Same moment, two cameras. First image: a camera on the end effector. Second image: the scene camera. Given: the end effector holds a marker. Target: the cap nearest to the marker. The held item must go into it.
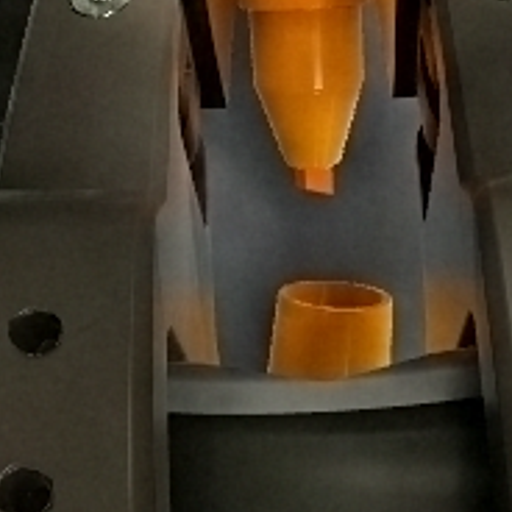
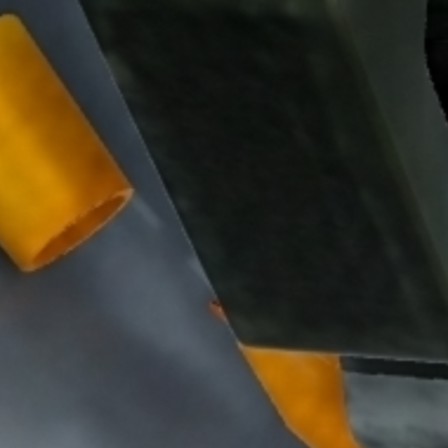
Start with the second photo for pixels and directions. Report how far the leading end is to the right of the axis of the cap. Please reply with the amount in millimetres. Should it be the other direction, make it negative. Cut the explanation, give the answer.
8.7
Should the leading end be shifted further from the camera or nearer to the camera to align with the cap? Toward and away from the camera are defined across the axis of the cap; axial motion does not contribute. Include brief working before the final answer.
The second photo: leading end at (219, 294), cap at (78, 231)
The first photo: leading end at (318, 196), cap at (335, 294)
Let g be the gap along the axis, d the offset away from the second photo's camera, and s the offset to the right in the second photo
s ≈ 8.7 mm
In the second photo it looks 15.5 mm out along the axis: 0.99 g + 0.16 d = 15.5
In the first photo it looks -3.2 mm across the axis (right is positive): -0.85 d - 0.52 s = -3.2
Solving: g = 15.9 mm, d = -1.6 mm
So: further
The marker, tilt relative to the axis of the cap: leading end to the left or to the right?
left
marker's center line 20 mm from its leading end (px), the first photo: (310, 50)
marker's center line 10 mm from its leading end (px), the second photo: (285, 351)
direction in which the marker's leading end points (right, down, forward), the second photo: [-0.75, -0.65, 0.09]
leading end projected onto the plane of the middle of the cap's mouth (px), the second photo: (137, 184)
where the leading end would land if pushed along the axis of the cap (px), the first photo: (309, 308)
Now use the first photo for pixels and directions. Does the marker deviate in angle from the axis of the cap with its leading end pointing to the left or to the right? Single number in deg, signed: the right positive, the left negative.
7
